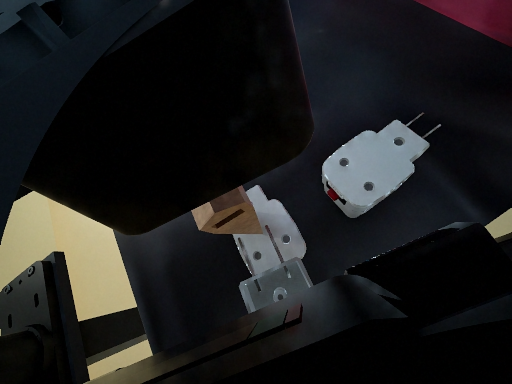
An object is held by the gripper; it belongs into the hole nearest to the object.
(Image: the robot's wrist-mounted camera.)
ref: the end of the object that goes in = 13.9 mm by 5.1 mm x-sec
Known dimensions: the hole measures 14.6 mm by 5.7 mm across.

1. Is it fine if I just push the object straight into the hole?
No. Tilt the object's rear end 4° to the right and 4° toward the viewer, pivoting on its leading end. Roll it 10° anticlockwise, as seen from its rear end. Move the object 6.9 mm to the left and 5.2 mm toward the viewer. Then slide it straight in.

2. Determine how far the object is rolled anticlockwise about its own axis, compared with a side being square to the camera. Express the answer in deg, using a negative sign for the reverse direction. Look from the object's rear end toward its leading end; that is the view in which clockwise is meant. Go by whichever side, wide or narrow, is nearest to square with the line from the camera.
3

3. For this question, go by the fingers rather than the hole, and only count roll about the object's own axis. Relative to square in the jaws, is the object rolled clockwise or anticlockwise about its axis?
Clockwise
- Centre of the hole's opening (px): (228, 219)
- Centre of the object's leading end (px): (253, 232)
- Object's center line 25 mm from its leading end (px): (277, 290)
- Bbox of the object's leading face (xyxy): [237, 224, 268, 239]
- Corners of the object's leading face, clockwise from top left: (237, 238), (267, 224), (268, 226), (239, 239)
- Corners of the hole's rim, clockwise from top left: (210, 227), (240, 208), (245, 211), (217, 228)
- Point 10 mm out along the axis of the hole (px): (238, 240)
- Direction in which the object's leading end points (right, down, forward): [-0.39, -0.86, 0.34]
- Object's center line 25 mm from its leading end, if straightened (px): (282, 288)
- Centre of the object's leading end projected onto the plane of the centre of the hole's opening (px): (244, 215)
